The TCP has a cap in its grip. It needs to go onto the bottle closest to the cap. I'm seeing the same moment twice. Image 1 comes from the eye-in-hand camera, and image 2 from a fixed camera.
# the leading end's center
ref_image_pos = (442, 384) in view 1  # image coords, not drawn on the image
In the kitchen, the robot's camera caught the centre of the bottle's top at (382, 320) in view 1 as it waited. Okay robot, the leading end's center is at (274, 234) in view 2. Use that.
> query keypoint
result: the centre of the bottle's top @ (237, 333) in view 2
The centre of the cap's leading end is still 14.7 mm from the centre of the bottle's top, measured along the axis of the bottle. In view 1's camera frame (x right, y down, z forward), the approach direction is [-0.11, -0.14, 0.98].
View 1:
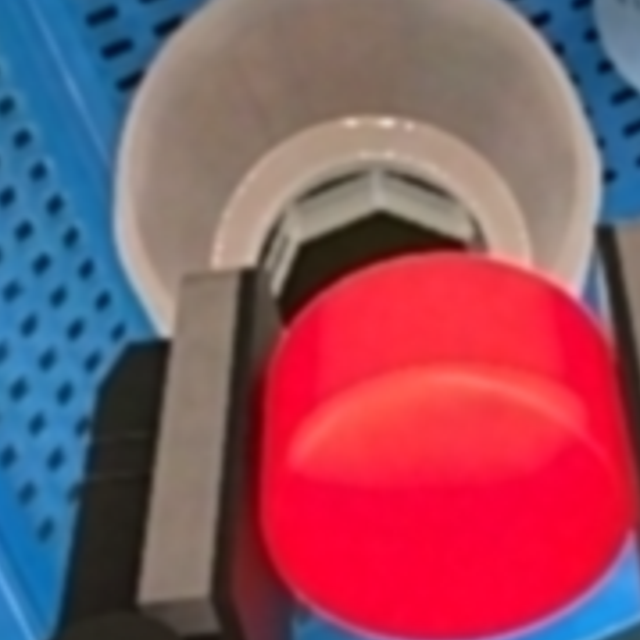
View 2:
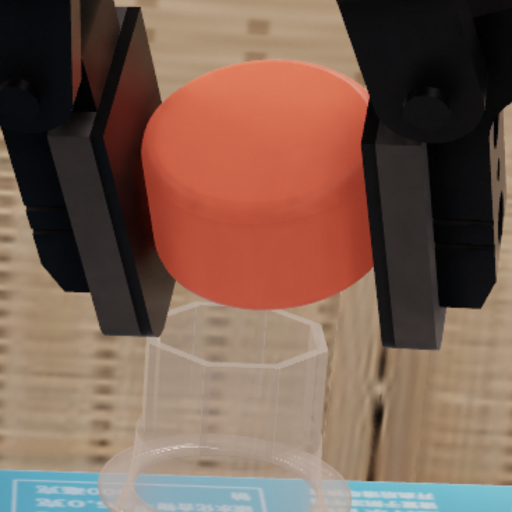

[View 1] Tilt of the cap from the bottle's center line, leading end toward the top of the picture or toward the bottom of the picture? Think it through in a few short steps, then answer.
Leading end at (442, 384)
10 mm back along its center line: (448, 466)
If it were straight, that would be at (451, 418)
The difference has a component of 51.3 px toward the bottom of the picture
At about 12.1 px/mm, that's 51.3 / 12.1 = 4.2 mm
Its tail end leans asin(4.2 / 10) = 25° that way, so its leading end points toward the top of the picture
So: up

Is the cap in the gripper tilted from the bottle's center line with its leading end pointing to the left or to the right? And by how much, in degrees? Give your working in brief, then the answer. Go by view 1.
Leading end at (442, 384)
10 mm back along its center line: (448, 466)
If it were straight, that would be at (451, 418)
The difference has a component of 2.7 px to the left
At about 12.55 px/mm, that's 2.7 / 12.55 = 0.2 mm
Its tail end leans asin(0.2 / 10) = 1° that way, so its leading end points to the right
So: right, 1 deg

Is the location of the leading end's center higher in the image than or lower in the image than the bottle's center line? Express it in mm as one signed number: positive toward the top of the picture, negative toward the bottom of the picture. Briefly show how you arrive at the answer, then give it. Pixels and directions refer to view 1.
Leading end at (442, 384), bottle at (382, 320)
Gap along the axis ≈ 14.7 mm
Pushed straight on, it lands at (430, 342)
Its miss has a component of 23.2 px toward the bottom of the picture
Scale that way ≈ 10.56 px/mm
Offset = 23.2 / 10.56 = 2.2 mm
So: -2.2
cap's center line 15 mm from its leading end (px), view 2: (263, 140)
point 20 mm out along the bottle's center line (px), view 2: (248, 182)
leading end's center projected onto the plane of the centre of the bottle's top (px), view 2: (265, 345)

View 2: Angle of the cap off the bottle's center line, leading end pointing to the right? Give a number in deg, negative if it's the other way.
8

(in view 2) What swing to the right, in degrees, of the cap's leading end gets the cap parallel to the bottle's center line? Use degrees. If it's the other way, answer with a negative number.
-8

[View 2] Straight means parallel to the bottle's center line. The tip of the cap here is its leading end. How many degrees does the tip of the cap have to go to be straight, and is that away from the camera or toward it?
24°, toward the camera

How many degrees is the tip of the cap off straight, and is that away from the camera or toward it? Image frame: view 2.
24°, away from the camera
